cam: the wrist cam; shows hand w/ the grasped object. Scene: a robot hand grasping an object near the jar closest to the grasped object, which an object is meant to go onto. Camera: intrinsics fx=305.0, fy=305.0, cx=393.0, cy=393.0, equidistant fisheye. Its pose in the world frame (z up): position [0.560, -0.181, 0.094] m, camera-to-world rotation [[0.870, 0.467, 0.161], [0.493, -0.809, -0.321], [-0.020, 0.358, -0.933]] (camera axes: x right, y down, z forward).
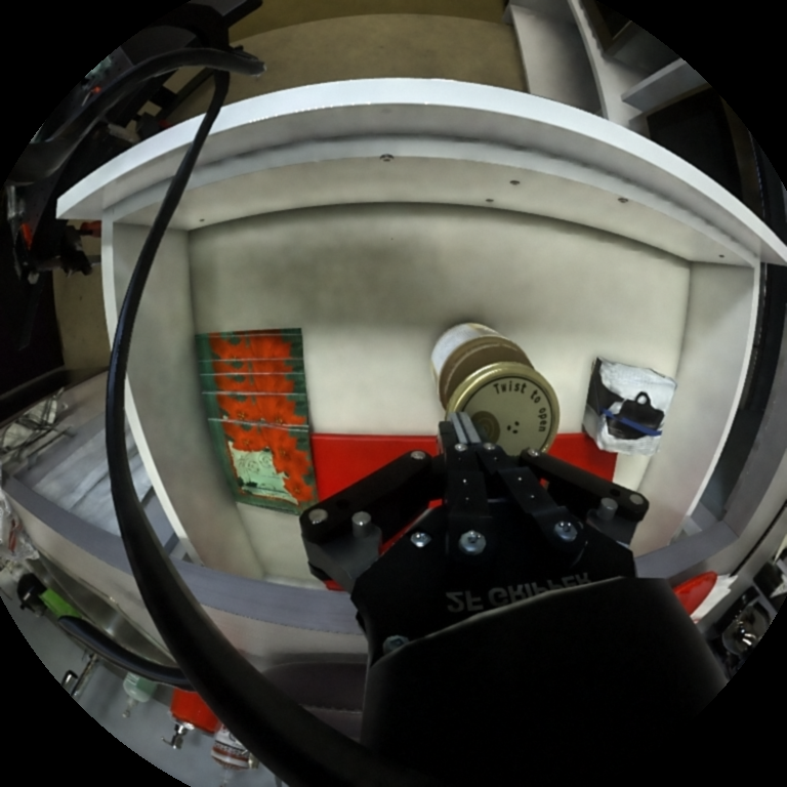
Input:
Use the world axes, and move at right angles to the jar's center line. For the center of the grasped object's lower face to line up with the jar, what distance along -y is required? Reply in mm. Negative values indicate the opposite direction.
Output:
-7

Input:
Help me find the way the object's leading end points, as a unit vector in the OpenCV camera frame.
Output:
[0.01, -0.27, 0.96]

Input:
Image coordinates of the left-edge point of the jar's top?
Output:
(446, 393)

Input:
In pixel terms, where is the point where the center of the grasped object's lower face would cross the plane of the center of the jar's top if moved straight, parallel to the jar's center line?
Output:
(490, 403)

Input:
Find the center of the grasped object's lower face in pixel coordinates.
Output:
(502, 421)

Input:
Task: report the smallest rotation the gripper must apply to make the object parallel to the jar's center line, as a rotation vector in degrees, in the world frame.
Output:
[5, 2, 0]

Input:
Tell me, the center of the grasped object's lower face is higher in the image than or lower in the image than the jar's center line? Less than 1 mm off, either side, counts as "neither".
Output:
lower

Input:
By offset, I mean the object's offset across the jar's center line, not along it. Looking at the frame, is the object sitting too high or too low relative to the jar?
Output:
Too low

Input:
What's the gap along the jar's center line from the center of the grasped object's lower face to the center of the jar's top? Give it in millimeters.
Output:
27 mm

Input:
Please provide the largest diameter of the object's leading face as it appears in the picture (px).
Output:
119

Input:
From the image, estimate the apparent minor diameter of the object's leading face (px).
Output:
104

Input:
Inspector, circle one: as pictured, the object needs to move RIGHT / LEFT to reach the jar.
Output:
Right

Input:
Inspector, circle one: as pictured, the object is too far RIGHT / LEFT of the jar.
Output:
Left

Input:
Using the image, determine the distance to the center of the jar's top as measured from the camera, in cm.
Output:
21.0 cm

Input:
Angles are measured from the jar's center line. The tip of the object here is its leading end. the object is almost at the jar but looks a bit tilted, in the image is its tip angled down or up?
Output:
its tip is angled down.

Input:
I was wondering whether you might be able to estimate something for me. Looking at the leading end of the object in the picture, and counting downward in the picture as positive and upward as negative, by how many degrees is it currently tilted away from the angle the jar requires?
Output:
+5.4°

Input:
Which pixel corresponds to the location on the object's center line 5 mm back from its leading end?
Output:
(505, 424)

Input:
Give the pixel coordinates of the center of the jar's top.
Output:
(494, 394)

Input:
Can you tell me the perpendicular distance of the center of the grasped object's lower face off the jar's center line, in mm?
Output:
7
